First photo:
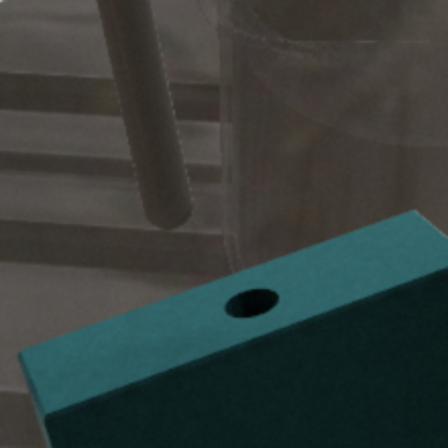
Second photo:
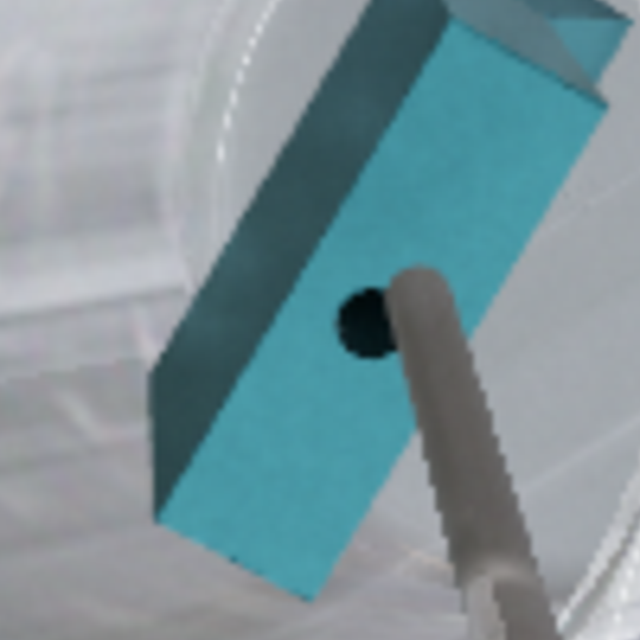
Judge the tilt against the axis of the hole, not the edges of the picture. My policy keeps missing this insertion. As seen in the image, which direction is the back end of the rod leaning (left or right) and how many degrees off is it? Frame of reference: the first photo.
Right, 2 degrees
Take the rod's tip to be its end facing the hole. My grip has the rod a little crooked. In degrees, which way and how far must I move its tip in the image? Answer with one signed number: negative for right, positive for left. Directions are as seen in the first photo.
-2°
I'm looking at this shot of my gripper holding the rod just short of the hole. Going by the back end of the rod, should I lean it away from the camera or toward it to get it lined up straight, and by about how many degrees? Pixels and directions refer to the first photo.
Toward the camera, 2°
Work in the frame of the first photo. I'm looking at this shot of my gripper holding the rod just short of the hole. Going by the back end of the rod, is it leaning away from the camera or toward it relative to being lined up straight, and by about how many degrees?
Away from the camera, 2°
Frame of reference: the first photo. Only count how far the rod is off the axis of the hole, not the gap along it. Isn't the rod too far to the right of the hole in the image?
No
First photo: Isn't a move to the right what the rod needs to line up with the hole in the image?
Yes
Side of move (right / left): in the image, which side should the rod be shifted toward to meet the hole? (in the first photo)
Right
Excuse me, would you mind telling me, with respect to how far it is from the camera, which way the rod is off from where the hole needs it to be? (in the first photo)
Too near the camera
